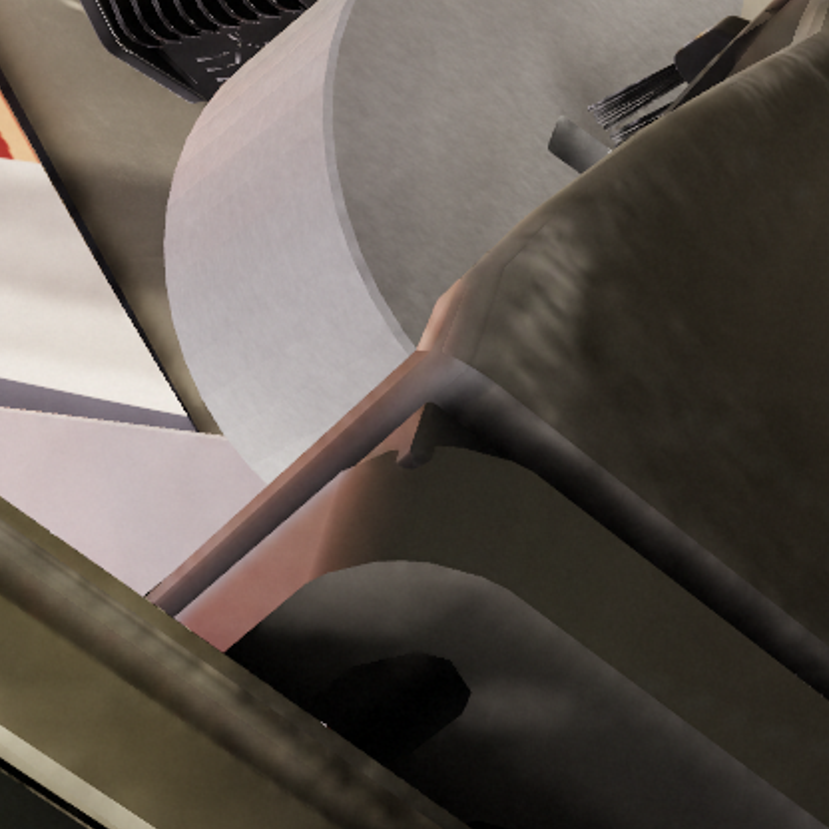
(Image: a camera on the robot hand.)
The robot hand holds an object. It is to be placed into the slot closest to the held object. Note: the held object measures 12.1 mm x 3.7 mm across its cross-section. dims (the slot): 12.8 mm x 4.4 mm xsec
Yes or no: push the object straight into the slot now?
No. Twist the object 24° counterclockwise, as seen from its back end. Then guide it straight in.
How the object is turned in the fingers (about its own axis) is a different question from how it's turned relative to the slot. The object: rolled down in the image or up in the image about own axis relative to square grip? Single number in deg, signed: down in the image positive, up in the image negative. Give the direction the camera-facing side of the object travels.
-17
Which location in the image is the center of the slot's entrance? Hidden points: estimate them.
[607, 169]
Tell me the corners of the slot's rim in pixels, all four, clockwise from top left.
[559, 113], [665, 188], [654, 225], [546, 150]
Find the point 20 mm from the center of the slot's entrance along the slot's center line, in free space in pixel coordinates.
[749, 86]
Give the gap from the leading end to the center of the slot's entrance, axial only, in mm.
2.9 mm
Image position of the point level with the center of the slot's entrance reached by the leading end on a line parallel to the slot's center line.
[609, 170]
